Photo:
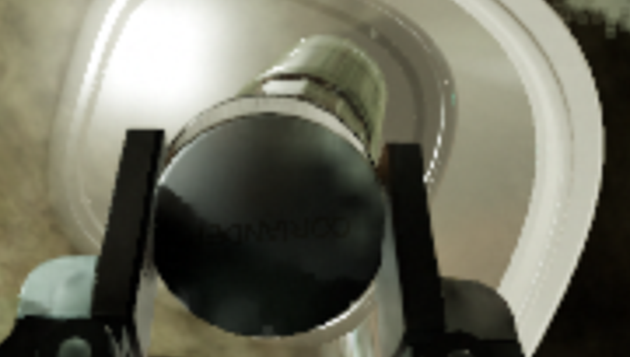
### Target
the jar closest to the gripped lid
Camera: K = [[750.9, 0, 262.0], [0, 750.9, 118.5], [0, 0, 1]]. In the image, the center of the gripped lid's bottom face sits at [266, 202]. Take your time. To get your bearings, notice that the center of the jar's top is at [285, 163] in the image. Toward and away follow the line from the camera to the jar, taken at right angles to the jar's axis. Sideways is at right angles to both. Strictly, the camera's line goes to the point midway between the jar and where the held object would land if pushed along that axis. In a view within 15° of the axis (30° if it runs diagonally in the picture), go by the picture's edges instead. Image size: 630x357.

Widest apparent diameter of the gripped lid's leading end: 227 px
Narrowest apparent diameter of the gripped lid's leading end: 213 px
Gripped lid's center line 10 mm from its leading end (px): [267, 221]
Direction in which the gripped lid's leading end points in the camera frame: [0.00, -0.24, 0.97]
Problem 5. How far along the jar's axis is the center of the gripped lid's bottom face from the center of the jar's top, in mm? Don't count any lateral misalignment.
Hard to tell from this far: roughly 17 to 36 mm. A closer look would help.
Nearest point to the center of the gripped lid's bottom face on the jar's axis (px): [258, 211]
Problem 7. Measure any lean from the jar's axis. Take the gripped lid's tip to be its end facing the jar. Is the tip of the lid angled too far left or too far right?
Too far left
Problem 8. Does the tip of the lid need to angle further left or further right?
Further right
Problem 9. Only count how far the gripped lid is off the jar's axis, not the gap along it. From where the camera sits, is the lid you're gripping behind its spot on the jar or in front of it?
In front
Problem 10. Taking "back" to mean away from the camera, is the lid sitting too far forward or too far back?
too far forward
